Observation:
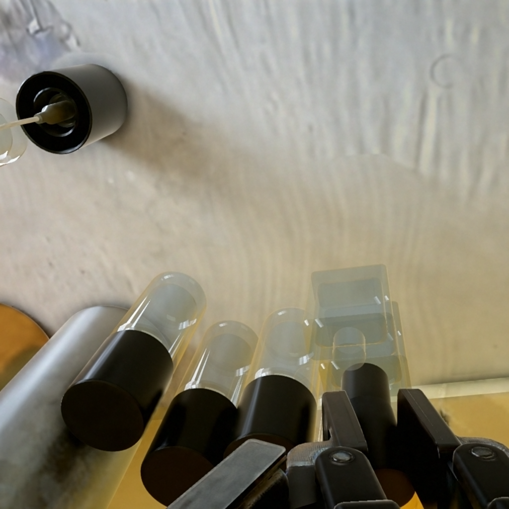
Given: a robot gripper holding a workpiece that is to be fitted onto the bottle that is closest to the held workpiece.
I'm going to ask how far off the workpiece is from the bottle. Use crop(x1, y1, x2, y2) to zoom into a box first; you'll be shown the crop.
crop(259, 259, 509, 509)
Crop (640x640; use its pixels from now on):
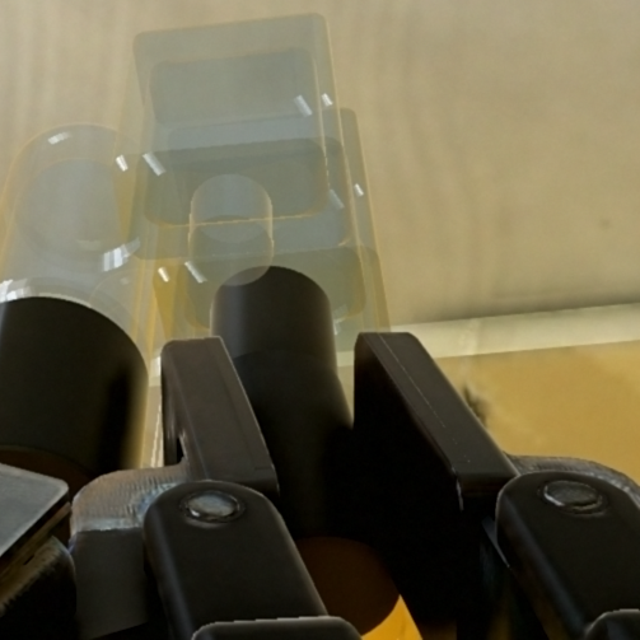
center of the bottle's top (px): [230, 250]
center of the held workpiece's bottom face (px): [267, 406]
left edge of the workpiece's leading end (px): [191, 412]
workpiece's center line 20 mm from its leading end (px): [300, 539]
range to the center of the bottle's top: 21.3 cm
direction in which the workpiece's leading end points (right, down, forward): [-0.01, -0.49, 0.87]
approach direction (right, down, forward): [0.17, -0.39, 0.90]
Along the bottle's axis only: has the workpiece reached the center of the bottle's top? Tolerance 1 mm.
no
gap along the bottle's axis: 0.0334 m
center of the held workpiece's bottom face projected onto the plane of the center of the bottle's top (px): [264, 255]
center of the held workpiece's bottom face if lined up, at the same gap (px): [227, 399]
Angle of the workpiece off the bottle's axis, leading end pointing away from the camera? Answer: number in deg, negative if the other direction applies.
-6.6
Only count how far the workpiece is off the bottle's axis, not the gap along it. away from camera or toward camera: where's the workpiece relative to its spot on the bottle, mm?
away from camera, 0.7 mm
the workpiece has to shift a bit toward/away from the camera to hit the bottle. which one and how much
toward, 0.7 mm
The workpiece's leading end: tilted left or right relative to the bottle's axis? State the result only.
left
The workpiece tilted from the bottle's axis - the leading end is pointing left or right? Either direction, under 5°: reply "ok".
left
